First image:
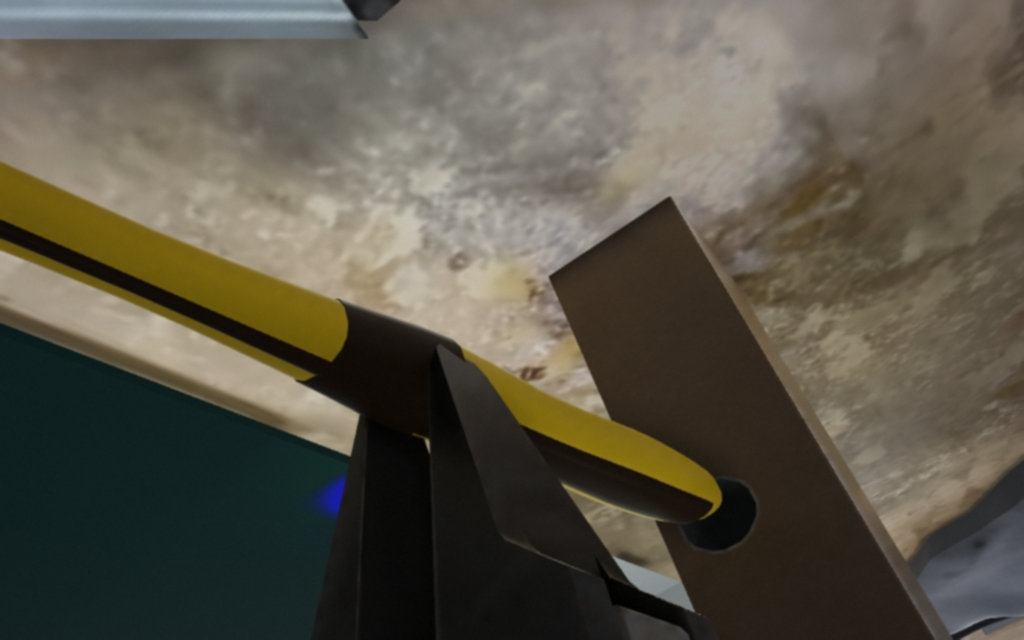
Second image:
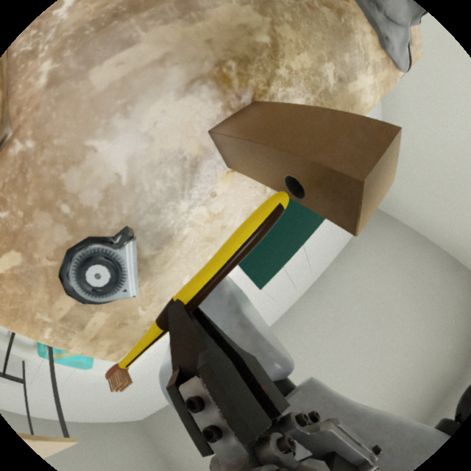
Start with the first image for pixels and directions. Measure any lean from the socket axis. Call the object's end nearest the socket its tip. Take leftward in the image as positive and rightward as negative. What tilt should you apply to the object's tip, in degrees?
7°
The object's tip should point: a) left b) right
a
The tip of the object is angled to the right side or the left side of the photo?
It is angled to the right side.
